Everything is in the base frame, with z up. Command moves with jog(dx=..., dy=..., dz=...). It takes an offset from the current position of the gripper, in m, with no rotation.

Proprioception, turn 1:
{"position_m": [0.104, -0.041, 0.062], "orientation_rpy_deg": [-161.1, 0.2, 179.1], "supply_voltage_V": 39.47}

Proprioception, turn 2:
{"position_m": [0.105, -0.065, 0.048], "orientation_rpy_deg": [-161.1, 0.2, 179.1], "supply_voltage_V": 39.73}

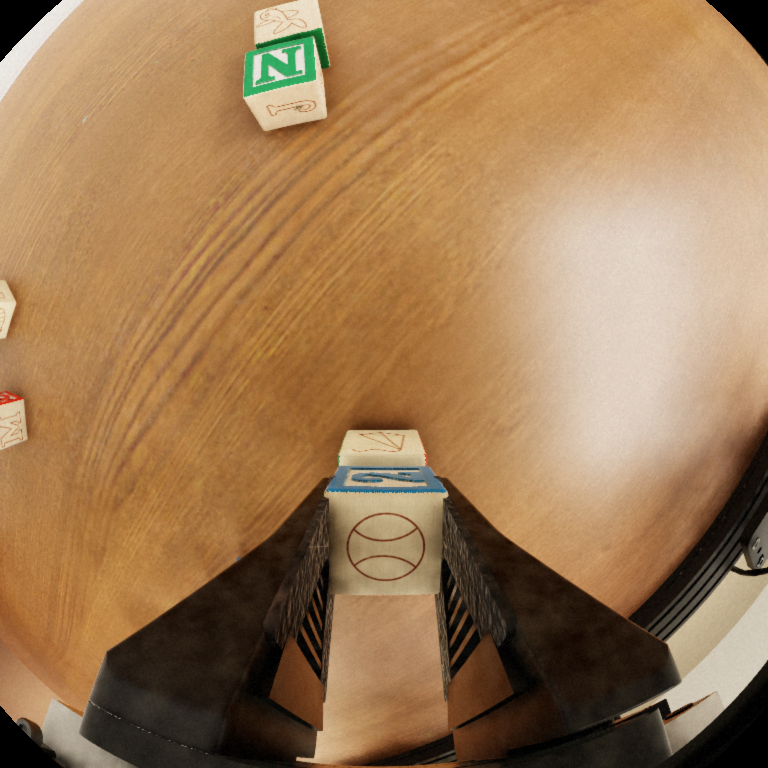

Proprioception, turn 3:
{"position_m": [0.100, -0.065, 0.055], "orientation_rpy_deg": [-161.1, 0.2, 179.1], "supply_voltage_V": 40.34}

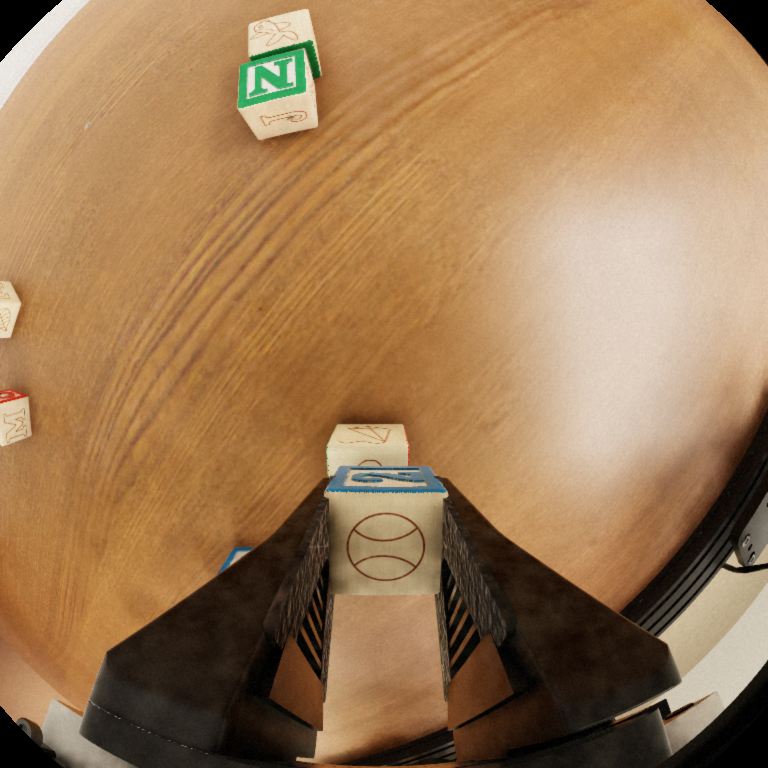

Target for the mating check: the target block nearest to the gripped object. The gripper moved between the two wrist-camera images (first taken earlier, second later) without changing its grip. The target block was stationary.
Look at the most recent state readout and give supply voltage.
40.34 V
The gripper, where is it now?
[0.100, -0.065, 0.055]
